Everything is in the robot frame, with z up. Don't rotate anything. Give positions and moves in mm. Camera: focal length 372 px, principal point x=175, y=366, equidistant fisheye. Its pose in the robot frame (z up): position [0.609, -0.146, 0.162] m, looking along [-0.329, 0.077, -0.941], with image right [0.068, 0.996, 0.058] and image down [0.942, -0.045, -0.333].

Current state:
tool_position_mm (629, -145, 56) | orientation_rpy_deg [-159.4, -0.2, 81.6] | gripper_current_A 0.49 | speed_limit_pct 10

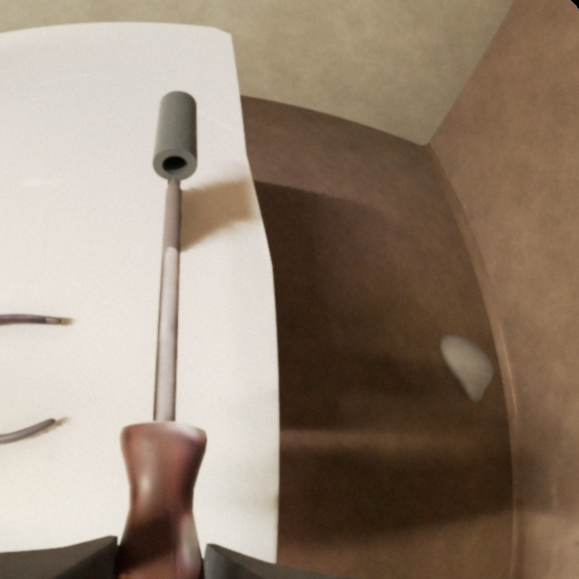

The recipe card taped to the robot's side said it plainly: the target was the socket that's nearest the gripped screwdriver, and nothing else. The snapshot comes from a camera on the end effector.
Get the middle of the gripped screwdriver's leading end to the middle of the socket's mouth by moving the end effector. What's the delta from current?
(-4, 0, 4)
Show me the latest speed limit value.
10%
